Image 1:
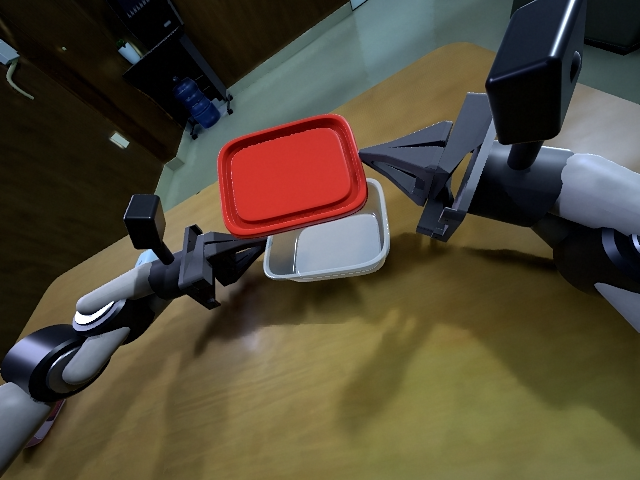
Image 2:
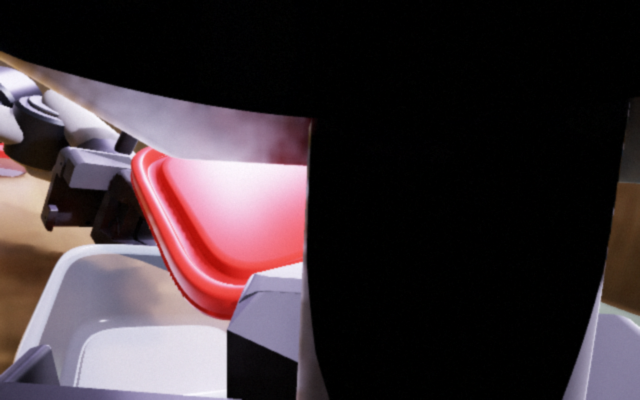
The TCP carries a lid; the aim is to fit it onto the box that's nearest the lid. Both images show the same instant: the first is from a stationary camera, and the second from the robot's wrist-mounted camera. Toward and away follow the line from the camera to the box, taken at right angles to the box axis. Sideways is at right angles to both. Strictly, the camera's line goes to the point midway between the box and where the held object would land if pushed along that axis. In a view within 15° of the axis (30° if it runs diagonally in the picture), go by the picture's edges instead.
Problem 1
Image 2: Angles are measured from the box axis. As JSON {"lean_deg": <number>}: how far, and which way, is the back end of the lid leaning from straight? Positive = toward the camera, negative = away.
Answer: {"lean_deg": 22.2}

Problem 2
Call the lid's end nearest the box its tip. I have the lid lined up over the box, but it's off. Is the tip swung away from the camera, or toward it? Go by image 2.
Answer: Away from the camera.

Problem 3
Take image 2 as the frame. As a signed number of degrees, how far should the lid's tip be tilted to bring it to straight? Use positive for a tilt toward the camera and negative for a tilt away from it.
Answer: +22.2°

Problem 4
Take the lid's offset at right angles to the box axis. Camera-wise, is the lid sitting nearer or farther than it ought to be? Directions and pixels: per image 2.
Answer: farther

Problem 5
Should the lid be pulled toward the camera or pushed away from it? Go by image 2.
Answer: pulled

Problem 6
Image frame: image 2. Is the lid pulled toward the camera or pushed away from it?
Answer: pushed

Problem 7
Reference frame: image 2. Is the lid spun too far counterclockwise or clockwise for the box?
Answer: Counterclockwise

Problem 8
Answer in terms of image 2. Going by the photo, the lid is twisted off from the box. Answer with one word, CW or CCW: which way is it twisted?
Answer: CCW

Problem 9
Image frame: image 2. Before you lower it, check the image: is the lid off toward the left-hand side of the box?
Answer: No

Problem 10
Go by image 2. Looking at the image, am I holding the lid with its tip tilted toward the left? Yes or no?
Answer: No

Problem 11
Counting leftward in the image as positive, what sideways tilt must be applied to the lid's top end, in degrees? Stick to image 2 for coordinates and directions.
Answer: -12.1°
